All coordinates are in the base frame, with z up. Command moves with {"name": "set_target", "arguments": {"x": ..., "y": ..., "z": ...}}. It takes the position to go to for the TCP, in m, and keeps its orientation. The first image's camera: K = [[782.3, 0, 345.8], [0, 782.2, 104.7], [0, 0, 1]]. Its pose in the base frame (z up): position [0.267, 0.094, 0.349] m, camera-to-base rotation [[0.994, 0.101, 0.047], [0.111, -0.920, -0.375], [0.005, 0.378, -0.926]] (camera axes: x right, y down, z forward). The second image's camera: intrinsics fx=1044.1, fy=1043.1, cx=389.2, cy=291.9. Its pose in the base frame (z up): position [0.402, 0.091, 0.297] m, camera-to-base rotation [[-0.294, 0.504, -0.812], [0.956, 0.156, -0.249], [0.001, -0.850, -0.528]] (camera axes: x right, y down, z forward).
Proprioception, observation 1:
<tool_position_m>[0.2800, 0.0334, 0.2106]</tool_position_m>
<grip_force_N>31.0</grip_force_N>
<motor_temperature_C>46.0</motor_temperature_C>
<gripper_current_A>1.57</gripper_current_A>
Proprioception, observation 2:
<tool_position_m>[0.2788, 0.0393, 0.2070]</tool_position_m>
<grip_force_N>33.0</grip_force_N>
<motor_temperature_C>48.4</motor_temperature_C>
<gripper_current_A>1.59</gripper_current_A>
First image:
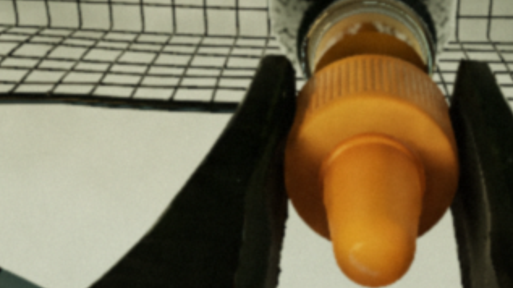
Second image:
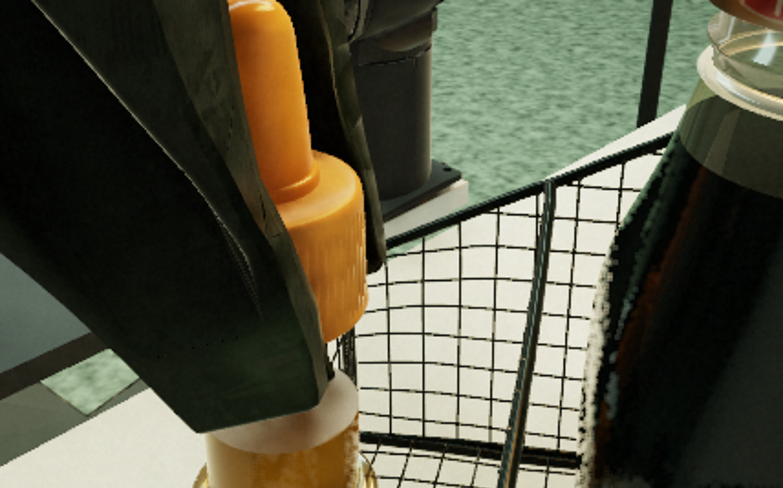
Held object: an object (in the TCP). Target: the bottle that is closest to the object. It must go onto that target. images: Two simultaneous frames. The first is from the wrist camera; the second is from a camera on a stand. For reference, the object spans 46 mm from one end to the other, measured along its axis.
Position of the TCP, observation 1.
[0.2800, 0.0334, 0.2106]
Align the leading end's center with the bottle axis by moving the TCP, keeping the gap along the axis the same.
{"name": "set_target", "arguments": {"x": 0.2793, "y": 0.0410, "z": 0.2070}}
